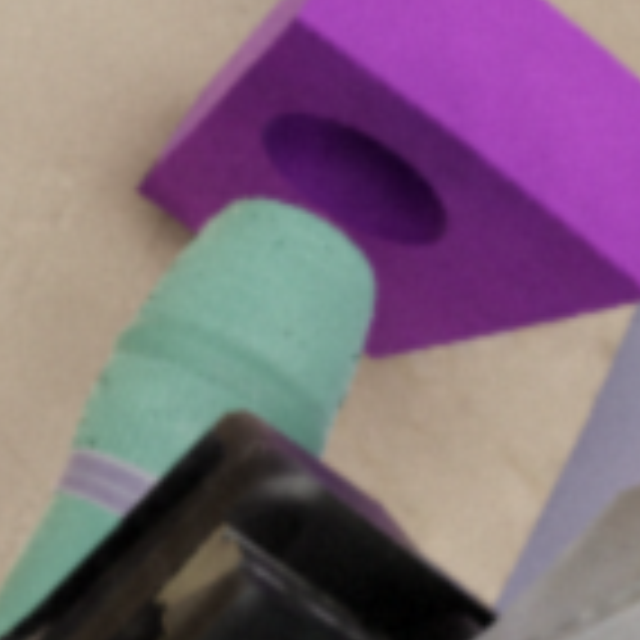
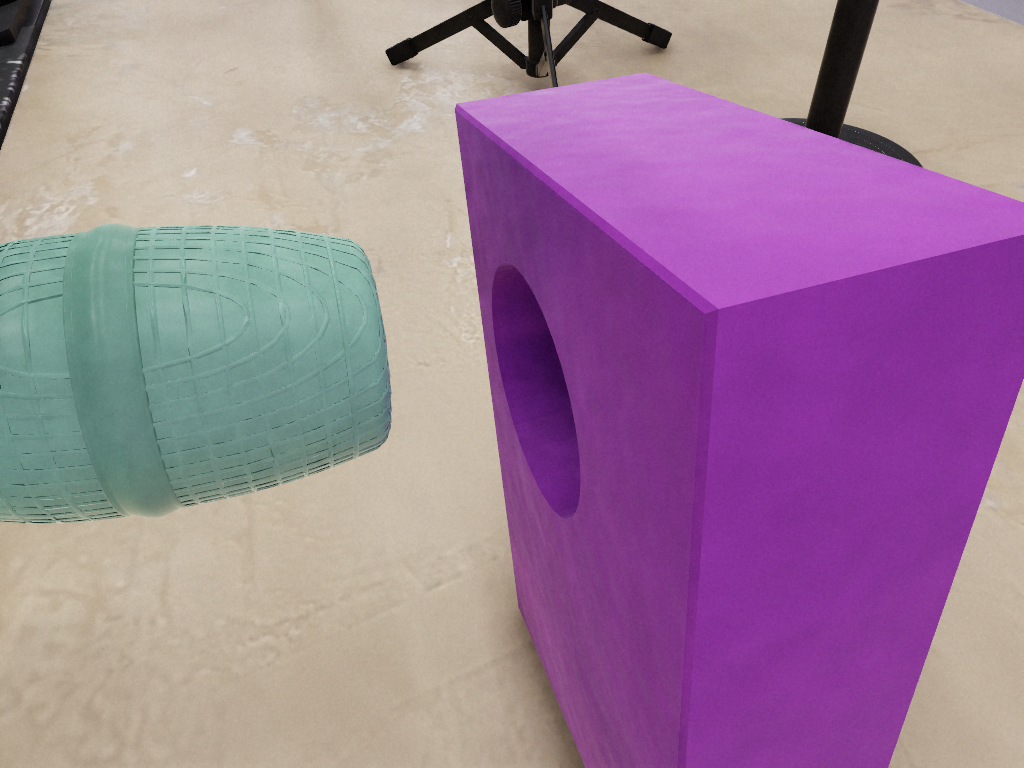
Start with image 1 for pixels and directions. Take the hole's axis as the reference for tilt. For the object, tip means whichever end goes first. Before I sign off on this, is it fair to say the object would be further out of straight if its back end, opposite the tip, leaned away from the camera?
No
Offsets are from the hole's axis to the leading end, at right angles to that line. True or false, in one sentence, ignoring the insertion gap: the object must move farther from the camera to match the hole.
True, it must move farther from the camera.
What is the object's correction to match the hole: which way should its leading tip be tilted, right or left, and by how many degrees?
Right, 2 degrees
